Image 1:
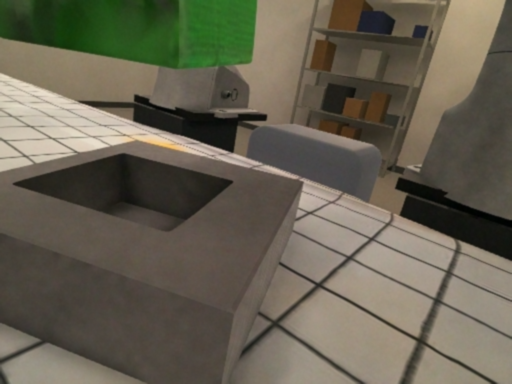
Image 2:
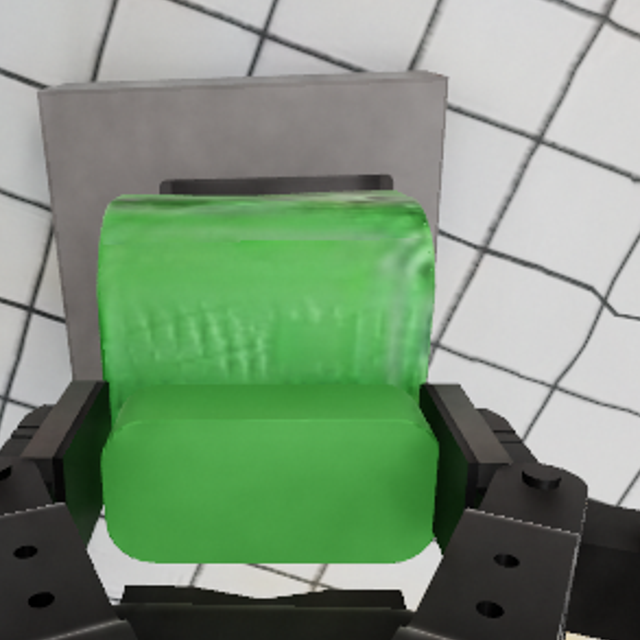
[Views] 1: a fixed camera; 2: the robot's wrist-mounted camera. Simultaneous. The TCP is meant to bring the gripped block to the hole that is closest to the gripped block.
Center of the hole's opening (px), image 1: (140, 182)
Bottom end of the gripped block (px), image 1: (146, 53)
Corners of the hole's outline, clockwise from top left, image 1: (8, 183), (123, 152), (235, 181), (170, 233)
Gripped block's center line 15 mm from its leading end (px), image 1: (145, 7)
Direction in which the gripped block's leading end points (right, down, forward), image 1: [-0.13, 0.90, 0.42]
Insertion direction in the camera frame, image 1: [-0.17, 0.92, 0.34]
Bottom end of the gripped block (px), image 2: (259, 327)
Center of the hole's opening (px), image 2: (276, 289)
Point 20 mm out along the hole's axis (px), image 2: (277, 310)
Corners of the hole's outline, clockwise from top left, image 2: (157, 180), (394, 173), (384, 387), (171, 390)
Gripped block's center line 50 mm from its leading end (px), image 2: (260, 403)
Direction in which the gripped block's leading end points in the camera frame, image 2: [0.03, -0.30, 0.95]
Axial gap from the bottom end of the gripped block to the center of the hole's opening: 54.7 mm
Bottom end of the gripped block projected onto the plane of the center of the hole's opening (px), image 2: (260, 263)
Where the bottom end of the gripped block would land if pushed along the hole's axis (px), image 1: (139, 189)

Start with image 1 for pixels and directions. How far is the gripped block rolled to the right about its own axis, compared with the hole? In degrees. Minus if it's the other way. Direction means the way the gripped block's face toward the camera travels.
-1

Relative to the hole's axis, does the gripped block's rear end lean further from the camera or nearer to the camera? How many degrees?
Nearer, 4 deg

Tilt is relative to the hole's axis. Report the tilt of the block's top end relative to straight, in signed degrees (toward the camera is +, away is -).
+4°

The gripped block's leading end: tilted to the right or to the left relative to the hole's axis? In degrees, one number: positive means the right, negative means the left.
4

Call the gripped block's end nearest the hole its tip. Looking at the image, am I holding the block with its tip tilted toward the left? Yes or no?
No

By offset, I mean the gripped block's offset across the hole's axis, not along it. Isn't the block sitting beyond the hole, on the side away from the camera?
No

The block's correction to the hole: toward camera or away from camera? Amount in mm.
Away from camera, 9.3 mm.
